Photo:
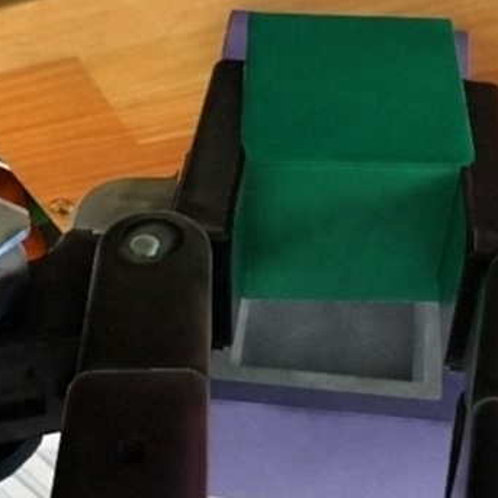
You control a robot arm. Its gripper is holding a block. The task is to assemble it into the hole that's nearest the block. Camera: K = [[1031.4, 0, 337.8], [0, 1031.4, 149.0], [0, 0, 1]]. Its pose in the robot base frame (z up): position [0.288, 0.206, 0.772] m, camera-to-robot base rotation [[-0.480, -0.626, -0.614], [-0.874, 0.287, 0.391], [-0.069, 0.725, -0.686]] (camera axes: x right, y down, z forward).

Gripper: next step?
Turn the block 6 deg clockwise, as seen from its rear end. Move the block 2 mm towards the camera. Then push it straight in.
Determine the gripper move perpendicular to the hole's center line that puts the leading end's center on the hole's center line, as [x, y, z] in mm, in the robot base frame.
[0.0, 0.0, 1.8]
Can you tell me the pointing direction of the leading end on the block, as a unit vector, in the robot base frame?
[-0.85, 0.53, 0.02]
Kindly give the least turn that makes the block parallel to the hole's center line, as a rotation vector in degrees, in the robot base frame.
[-1, -1, 0]
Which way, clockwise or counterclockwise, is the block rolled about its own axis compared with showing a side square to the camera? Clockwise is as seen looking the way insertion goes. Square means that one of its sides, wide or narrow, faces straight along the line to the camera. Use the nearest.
Counterclockwise
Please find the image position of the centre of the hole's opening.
[333, 293]
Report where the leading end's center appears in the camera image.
[340, 224]
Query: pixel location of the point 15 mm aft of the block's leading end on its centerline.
[347, 156]
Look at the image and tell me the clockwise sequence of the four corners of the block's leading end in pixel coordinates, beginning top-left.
[248, 152], [427, 157], [445, 304], [240, 301]
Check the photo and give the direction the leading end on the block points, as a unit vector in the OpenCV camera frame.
[-0.06, 0.70, 0.72]
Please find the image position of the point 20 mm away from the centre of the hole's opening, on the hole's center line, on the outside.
[341, 214]
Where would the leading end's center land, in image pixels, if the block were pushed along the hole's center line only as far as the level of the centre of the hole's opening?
[334, 284]
